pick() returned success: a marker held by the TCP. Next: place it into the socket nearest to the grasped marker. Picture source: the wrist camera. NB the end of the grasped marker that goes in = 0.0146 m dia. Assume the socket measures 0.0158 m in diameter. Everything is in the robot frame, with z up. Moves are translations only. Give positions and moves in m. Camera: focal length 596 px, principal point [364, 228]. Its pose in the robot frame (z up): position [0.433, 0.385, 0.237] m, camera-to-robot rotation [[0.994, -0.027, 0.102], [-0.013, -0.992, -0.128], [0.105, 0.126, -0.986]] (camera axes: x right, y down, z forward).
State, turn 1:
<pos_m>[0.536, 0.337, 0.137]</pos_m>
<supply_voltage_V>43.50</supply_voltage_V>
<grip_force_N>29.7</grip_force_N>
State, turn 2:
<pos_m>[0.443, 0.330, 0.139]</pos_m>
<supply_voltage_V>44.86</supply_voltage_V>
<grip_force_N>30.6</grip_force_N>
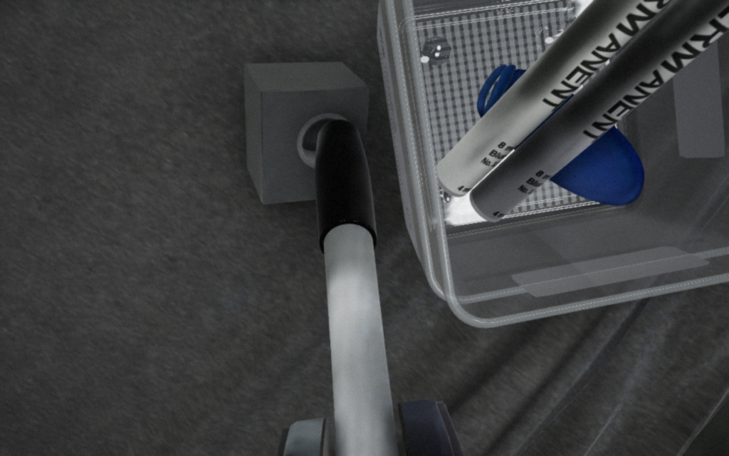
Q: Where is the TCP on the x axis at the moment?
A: 0.443

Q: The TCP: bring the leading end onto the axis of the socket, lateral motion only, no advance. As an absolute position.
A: [0.440, 0.327, 0.139]

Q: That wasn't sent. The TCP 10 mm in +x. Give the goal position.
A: [0.453, 0.330, 0.139]
